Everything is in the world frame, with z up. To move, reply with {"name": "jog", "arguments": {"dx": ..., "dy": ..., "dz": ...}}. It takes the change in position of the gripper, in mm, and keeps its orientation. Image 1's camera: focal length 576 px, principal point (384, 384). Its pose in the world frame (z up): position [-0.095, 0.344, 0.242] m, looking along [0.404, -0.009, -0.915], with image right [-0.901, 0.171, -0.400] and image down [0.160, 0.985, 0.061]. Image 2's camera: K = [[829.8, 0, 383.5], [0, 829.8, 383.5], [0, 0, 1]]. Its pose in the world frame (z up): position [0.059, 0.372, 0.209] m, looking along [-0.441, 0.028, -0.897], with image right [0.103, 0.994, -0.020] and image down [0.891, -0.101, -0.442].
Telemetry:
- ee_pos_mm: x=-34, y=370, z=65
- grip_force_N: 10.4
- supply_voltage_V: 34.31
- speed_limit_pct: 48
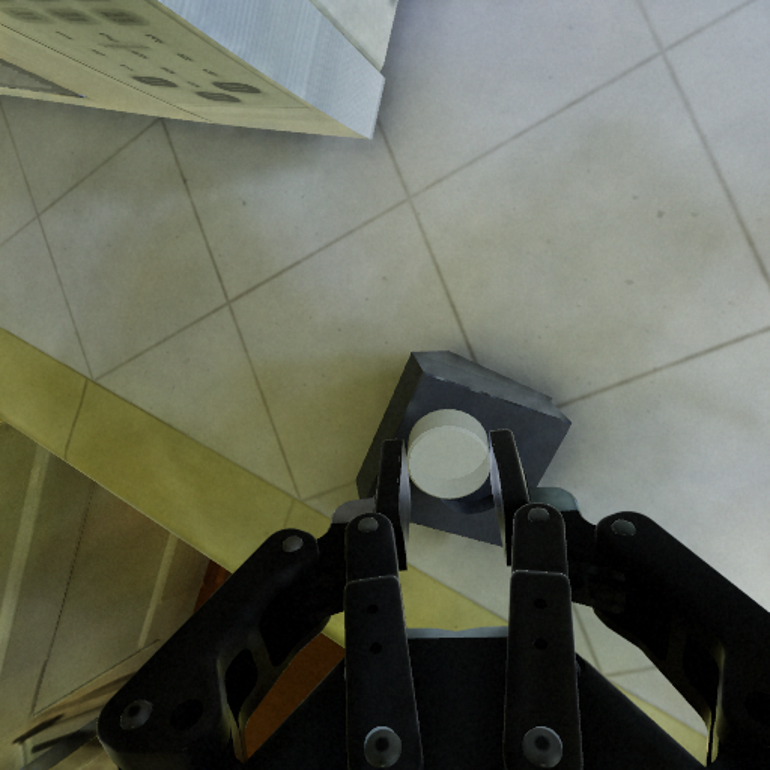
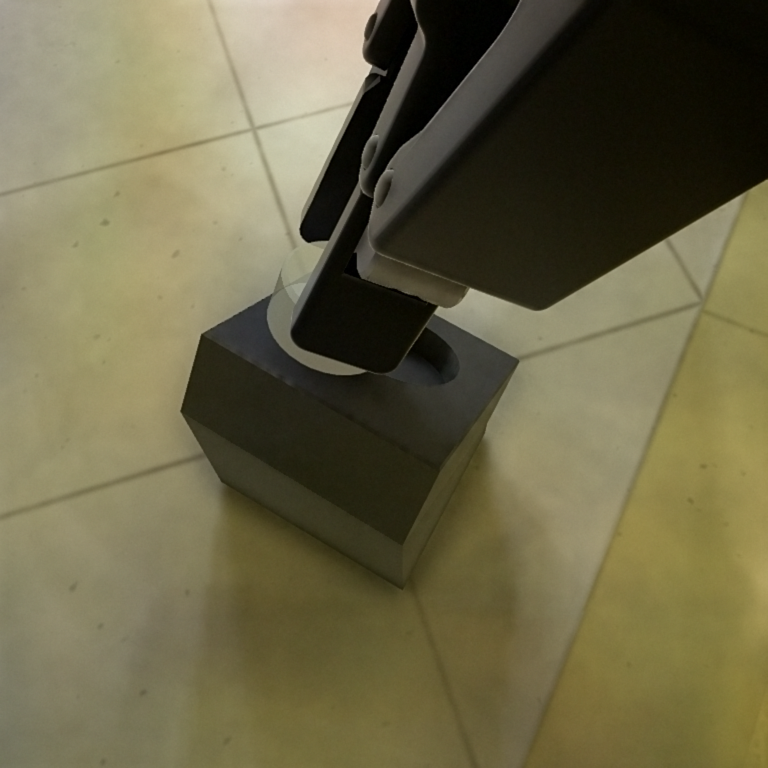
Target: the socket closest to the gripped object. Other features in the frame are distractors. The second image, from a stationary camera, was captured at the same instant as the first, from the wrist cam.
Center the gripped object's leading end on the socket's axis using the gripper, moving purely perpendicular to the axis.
{"name": "jog", "arguments": {"dx": -5, "dy": 18, "dz": -12}}
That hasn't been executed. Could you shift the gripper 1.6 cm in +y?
{"name": "jog", "arguments": {"dx": 0, "dy": 16, "dz": 0}}
